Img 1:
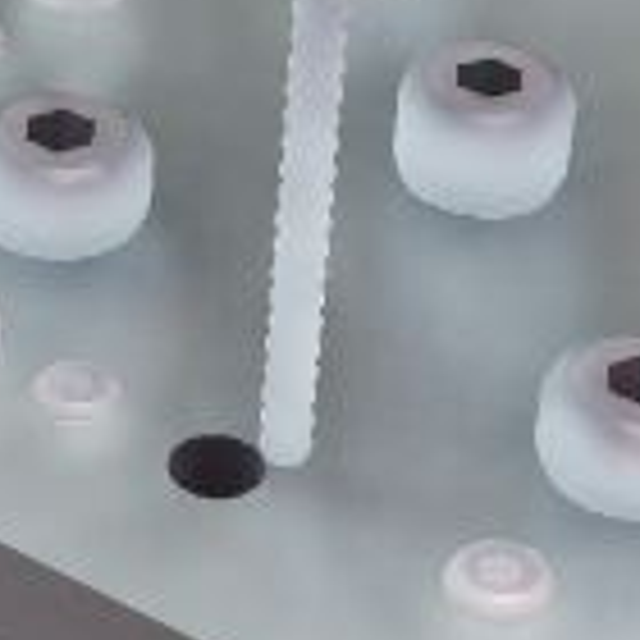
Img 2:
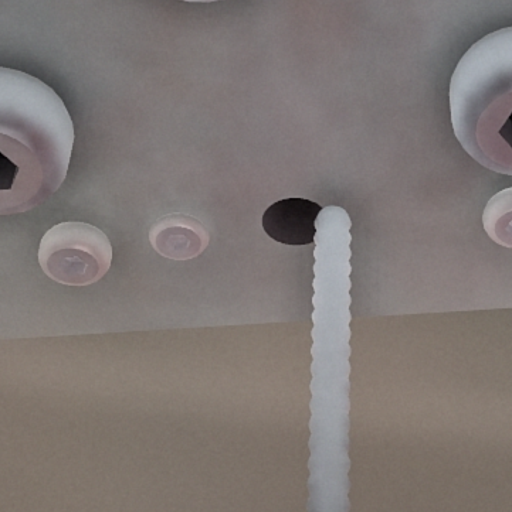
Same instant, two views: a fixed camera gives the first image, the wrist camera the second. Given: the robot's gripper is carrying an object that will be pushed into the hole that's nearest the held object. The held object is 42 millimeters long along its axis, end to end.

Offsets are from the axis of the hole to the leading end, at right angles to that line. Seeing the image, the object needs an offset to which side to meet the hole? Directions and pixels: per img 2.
The left
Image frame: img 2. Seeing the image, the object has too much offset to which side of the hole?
The right
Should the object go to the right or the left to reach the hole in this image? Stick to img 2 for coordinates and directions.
The left
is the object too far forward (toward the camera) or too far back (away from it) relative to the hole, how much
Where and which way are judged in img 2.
too far forward, 2.4 mm
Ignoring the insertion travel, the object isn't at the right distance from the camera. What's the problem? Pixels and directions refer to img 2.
It's too close to the camera.
